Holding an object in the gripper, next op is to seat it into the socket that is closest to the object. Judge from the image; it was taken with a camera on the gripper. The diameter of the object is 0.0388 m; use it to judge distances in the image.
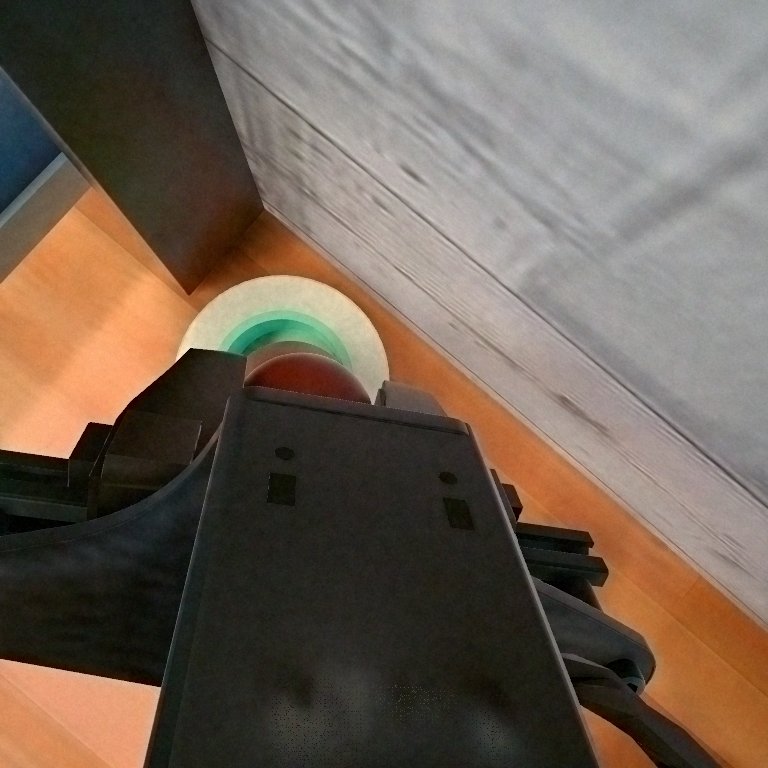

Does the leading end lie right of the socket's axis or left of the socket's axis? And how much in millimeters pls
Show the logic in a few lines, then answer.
Leading end at [290, 406], socket at [282, 381]
Gap along the axis ≈ 22.9 mm
Pushed straight in, it lands at [296, 408]
Its miss has a component of 14.5 px right
Scale that way ≈ 3.07 px/mm
Offset = 14.5 / 3.07 = 4.7 mm
Answer: right, 4.7 mm
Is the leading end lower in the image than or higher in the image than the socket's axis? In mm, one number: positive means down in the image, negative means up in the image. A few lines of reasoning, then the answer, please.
Leading end at [290, 406], socket at [282, 381]
Gap along the axis ≈ 22.9 mm
Pushed straight in, it lands at [296, 408]
Its miss has a component of 27.5 px down in the image
Scale that way ≈ 3.04 px/mm
Offset = 27.5 / 3.04 = 9.0 mm
Answer: +9.0
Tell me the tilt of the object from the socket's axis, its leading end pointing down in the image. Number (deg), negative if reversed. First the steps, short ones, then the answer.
Leading end at [290, 406]
10 mm back along its center line: [292, 409]
If it were straight, that would be at [288, 406]
The difference has a component of 3.5 px down in the image
At about 3.58 px/mm, that's 3.5 / 3.58 = 1.0 mm
Its tail end leans asin(1.0 / 10) = 6° that way, so its leading end points up in the image
Answer: -6
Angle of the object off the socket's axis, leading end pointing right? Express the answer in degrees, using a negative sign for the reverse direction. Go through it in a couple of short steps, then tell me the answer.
Leading end at [290, 406]
10 mm back along its center line: [292, 409]
If it were straight, that would be at [288, 406]
The difference has a component of 4.3 px right
At about 3.61 px/mm, that's 4.3 / 3.61 = 1.2 mm
Its tail end leans asin(1.2 / 10) = 7° that way, so its leading end points left
Answer: -7
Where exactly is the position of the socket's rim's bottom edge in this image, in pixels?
[281, 443]
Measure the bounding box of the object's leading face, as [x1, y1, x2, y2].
[223, 341, 356, 472]
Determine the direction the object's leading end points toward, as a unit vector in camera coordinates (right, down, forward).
[-0.18, -0.04, 0.98]
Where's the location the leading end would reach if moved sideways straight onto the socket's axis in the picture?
[275, 376]
